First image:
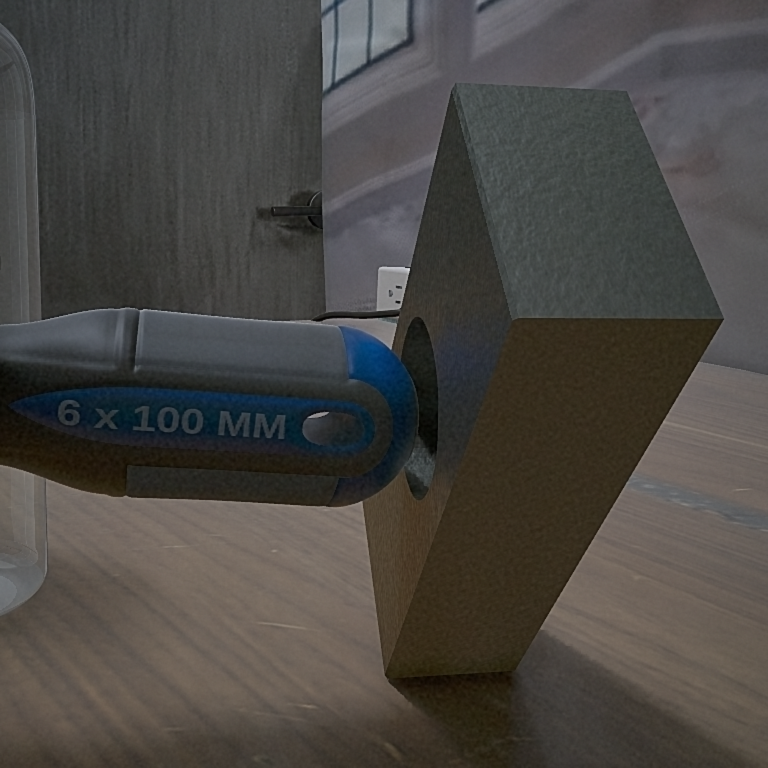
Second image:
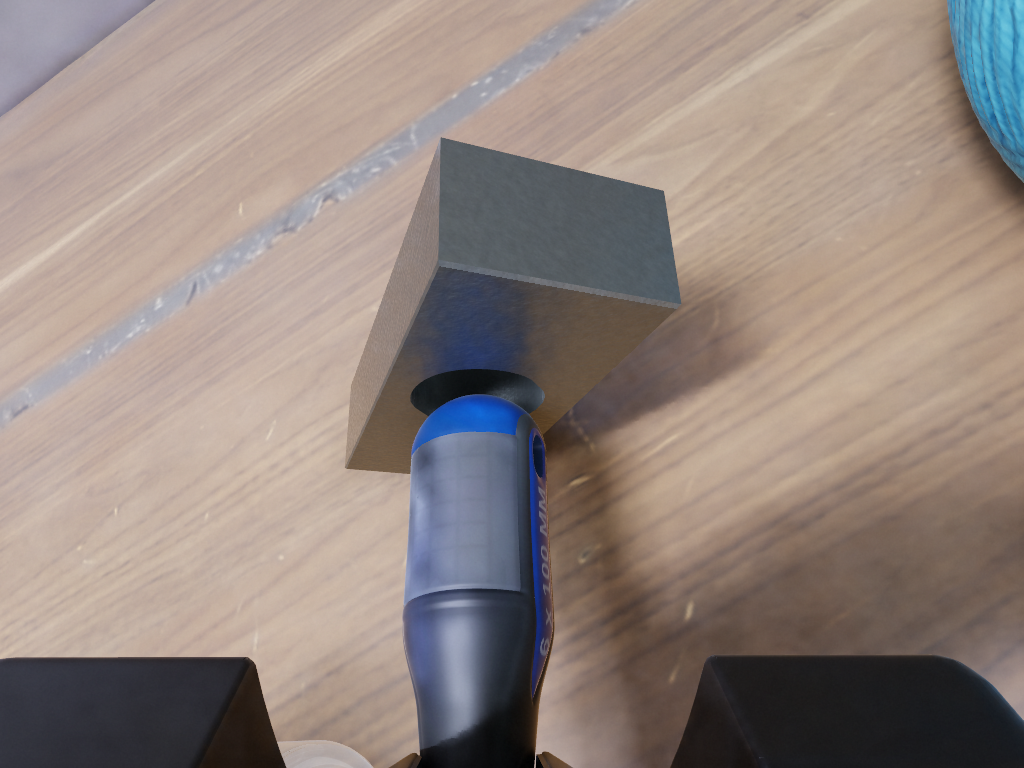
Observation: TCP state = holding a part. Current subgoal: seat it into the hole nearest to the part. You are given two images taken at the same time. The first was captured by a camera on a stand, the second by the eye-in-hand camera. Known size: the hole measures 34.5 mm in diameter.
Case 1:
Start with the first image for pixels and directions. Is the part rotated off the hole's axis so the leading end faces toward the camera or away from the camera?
away
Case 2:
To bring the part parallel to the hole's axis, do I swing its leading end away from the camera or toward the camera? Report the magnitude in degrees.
toward, 3°
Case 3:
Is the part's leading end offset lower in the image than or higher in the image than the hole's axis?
lower
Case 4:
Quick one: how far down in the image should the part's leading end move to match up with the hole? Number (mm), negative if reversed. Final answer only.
-2
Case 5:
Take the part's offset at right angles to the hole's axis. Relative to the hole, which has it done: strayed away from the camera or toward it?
away
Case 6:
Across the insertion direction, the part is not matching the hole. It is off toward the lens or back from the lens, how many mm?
Back from the lens, 1 mm.
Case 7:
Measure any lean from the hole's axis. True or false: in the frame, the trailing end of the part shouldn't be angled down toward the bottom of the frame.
False
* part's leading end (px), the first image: (412, 421)
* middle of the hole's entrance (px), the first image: (416, 408)
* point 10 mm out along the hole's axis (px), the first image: (364, 409)
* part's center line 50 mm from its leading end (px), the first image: (145, 404)
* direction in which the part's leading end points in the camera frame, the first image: [0.97, 0.07, 0.23]
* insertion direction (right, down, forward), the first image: [0.98, -0.01, 0.19]
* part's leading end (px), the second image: (478, 405)
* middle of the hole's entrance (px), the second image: (477, 399)
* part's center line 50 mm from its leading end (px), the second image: (479, 598)
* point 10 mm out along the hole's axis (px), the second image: (477, 434)
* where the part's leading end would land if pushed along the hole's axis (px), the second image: (478, 403)
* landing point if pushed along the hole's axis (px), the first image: (415, 421)
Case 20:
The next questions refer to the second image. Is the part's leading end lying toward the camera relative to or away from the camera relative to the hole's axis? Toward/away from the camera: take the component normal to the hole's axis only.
away
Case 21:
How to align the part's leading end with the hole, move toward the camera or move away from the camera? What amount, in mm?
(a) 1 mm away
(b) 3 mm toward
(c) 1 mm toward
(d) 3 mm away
b
